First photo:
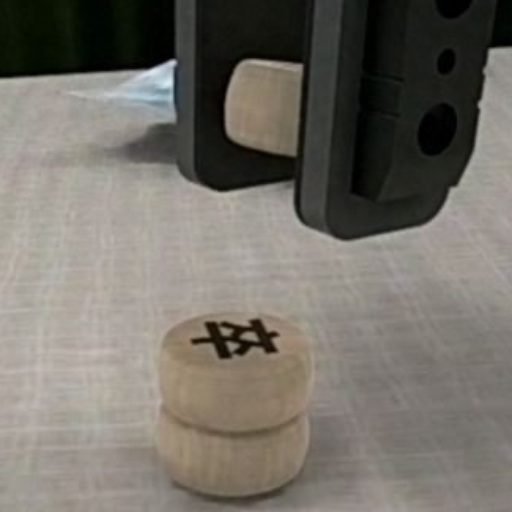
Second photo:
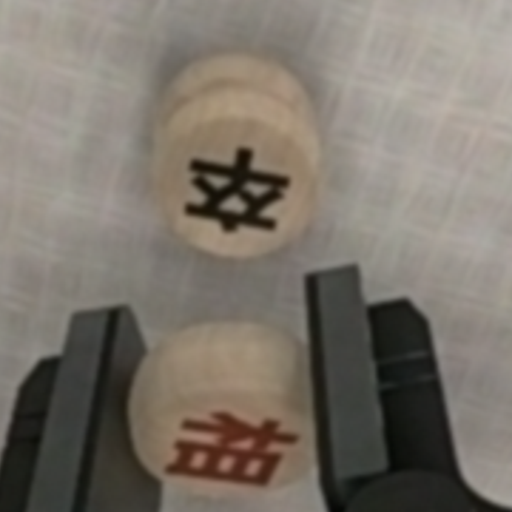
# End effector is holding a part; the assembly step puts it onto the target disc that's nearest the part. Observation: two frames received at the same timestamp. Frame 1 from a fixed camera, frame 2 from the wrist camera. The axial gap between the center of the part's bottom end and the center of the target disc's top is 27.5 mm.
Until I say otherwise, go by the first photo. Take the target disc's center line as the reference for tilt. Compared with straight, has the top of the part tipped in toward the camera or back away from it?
It has tipped 8 degrees back away from the camera.
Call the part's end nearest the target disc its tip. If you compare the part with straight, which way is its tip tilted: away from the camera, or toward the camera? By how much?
Toward the camera, 8 degrees
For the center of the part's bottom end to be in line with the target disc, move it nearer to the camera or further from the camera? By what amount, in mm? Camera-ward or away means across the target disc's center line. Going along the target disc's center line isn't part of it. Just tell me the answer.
nearer, 5 mm
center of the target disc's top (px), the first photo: [235, 337]
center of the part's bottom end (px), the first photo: [305, 149]
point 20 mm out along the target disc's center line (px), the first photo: [236, 211]
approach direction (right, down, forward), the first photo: [0.05, 0.85, 0.52]
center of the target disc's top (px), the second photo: [236, 191]
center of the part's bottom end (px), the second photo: [230, 378]
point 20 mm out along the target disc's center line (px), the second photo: [228, 272]
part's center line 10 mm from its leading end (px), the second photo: [232, 443]
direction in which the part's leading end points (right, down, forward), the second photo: [-0.04, -0.62, 0.79]
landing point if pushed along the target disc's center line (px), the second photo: [239, 255]
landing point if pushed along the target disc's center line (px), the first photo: [297, 325]
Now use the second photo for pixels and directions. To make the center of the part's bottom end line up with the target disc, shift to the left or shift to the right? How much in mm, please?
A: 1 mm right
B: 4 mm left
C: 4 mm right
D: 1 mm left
D
